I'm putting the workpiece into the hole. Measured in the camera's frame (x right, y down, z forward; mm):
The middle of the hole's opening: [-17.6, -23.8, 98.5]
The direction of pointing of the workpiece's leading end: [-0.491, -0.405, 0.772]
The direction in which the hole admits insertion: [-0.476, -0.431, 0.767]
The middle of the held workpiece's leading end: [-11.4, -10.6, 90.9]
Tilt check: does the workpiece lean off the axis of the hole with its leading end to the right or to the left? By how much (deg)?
Left, 1°
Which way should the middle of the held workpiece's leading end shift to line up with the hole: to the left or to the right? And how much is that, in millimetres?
Right, 0.8 mm
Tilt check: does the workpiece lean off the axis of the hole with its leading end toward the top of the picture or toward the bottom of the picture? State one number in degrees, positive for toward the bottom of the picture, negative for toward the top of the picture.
1
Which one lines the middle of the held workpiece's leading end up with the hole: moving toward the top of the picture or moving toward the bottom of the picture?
Up
